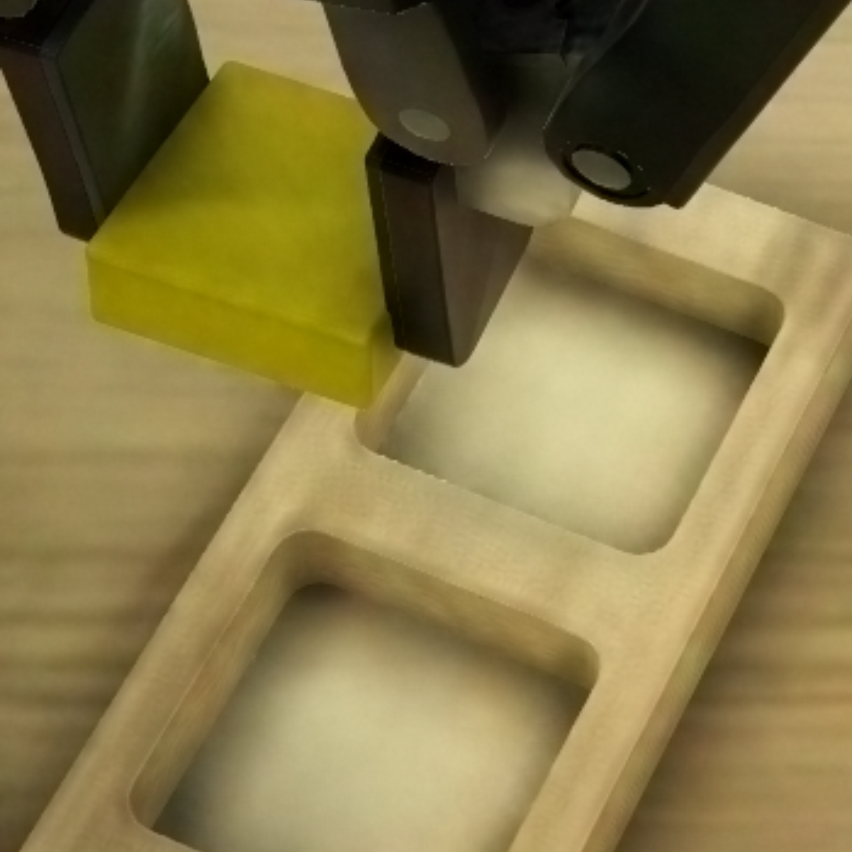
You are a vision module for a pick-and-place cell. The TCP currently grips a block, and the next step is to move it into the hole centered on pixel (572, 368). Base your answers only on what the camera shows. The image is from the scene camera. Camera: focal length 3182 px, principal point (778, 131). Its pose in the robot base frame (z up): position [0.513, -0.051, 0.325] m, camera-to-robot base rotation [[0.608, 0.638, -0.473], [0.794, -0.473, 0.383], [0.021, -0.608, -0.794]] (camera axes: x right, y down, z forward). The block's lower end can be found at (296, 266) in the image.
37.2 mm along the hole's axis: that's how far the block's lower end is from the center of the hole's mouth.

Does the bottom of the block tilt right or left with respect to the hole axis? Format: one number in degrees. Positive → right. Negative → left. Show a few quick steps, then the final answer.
Bottom at (296, 266)
10 mm back along its center line: (294, 198)
If it were straight, that would be at (286, 210)
The difference has a component of 8.9 px right
At about 9.89 px/mm, that's 8.9 / 9.89 = 0.9 mm
Its tail end leans asin(0.9 / 10) = 5° that way, so its bottom points left
So: -5

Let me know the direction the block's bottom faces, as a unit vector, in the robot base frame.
[0.09, -0.15, -0.98]

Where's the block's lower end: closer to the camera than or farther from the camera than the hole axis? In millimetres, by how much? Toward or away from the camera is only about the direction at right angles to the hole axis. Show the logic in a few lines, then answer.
Bottom at (296, 266), hole at (572, 368)
Gap along the axis ≈ 37.2 mm
Pushed straight in, it lands at (328, 454)
Its miss has a component of 55.9 px closer to the camera
Scale that way ≈ 7.34 px/mm
Offset = 55.9 / 7.34 = 7.6 mm
So: closer, 7.6 mm

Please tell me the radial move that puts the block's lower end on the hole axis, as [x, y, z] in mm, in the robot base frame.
[7.0, 28.9, 0.0]

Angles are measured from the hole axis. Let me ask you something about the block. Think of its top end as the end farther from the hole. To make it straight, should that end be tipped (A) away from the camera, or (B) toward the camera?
B

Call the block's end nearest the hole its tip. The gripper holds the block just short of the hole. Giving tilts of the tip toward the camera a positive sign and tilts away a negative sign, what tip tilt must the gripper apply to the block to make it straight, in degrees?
-9°

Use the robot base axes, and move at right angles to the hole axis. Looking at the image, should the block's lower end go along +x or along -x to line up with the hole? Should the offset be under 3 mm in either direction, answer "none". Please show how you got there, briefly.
Move right ≈ 28.8 mm, along [0.48, 0.88, 0.00]
Move farther from the camera ≈ 7.6 mm, along [-0.88, 0.48, 0.00]
x: 28.8 × 0.48 + 7.6 × -0.88 = 7.1 mm
So: +x

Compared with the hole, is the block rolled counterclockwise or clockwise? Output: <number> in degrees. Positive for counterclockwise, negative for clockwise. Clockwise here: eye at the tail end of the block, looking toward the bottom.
3

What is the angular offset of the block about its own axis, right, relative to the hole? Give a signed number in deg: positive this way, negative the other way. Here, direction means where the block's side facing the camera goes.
3

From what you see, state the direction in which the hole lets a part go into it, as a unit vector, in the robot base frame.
[0.00, 0.00, -1.00]

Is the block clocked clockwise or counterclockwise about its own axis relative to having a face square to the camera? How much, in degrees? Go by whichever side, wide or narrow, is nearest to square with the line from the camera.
clockwise, 27°

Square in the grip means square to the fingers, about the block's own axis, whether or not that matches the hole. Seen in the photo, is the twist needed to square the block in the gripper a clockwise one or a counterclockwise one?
It's a clockwise twist.

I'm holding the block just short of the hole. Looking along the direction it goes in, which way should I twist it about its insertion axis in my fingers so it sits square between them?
Clockwise
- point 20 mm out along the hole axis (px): (566, 269)
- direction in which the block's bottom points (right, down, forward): [-0.09, 0.73, 0.68]
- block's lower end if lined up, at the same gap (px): (561, 177)
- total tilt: 10°
